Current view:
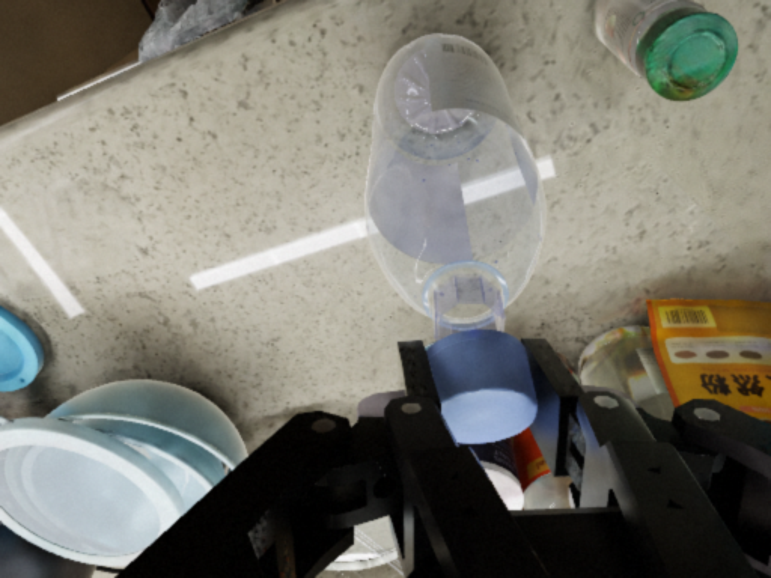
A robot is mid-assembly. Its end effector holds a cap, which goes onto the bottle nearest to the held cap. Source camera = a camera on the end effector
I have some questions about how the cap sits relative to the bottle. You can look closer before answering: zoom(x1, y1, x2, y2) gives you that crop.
zoom(340, 160, 640, 460)
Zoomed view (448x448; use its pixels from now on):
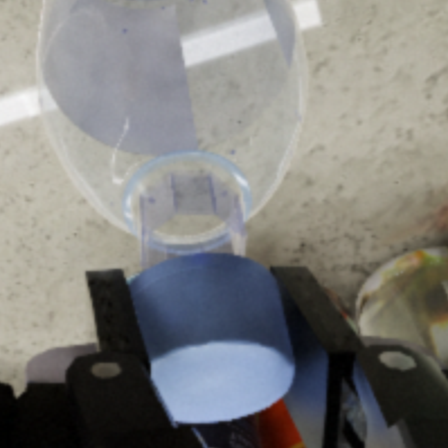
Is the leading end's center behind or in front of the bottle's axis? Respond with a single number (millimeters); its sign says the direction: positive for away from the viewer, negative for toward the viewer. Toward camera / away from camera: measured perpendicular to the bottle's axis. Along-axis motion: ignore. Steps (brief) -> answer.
Leading end at (198, 300), bottle at (192, 250)
Gap along the axis ≈ 26.8 mm
Pushed straight on, it lands at (187, 215)
Its miss has a component of 35.9 px toward the viewer
Scale that way ≈ 3.54 px/mm
Offset = 35.9 / 3.54 = 10.1 mm
So: -10.1
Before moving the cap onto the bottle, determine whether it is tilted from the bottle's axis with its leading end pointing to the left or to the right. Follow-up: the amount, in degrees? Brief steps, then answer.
Leading end at (198, 300)
10 mm back along its center line: (206, 344)
If it were straight, that would be at (203, 337)
The difference has a component of 1.3 px to the right
At about 5.53 px/mm, that's 1.3 / 5.53 = 0.2 mm
Its rear end leans asin(0.2 / 10) = 1° that way, so its leading end points to the left
So: 1° left
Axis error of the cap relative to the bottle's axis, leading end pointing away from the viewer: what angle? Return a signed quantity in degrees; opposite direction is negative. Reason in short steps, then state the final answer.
Leading end at (198, 300)
10 mm back along its center line: (206, 344)
If it were straight, that would be at (203, 337)
The difference has a component of 8.4 px away from the viewer
At about 3.86 px/mm, that's 8.4 / 3.86 = 2.2 mm
Its rear end leans asin(2.2 / 10) = 13° that way, so its leading end points toward the viewer
So: -13
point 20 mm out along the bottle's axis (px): (201, 313)
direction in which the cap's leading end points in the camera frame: [-0.03, -0.74, 0.67]
